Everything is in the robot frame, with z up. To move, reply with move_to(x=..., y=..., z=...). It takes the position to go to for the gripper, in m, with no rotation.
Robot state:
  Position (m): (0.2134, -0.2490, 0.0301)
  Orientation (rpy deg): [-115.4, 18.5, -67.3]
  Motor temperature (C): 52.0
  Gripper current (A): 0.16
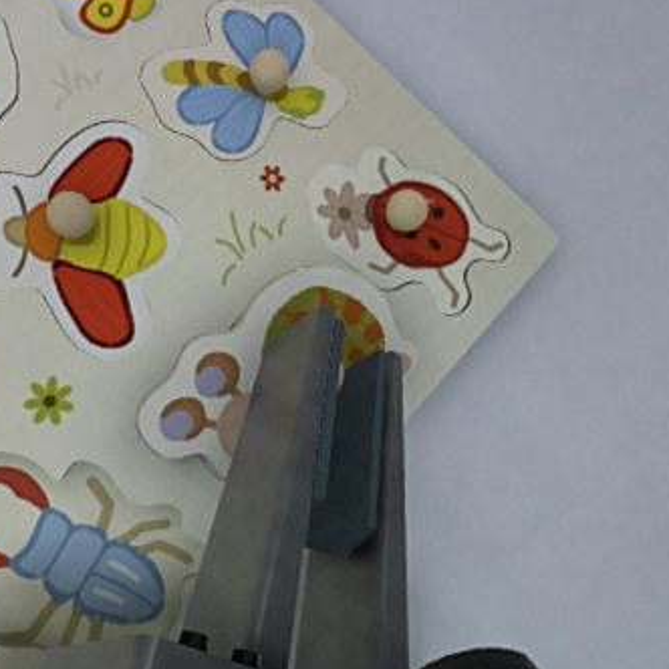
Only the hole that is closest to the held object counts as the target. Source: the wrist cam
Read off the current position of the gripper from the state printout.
(0.2134, -0.2490, 0.0301)
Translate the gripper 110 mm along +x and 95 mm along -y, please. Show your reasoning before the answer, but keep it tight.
Now at (0.2134, -0.2490, 0.0301)
Move by (0.1100, -0.0950, 0.0000)
x: 0.2134 + 0.1100 = 0.3234
y: -0.2490 - 0.0950 = -0.3440
z: 0.0301 + 0.0000 = 0.0301
=> move_to(x=0.3234, y=-0.3440, z=0.0301)
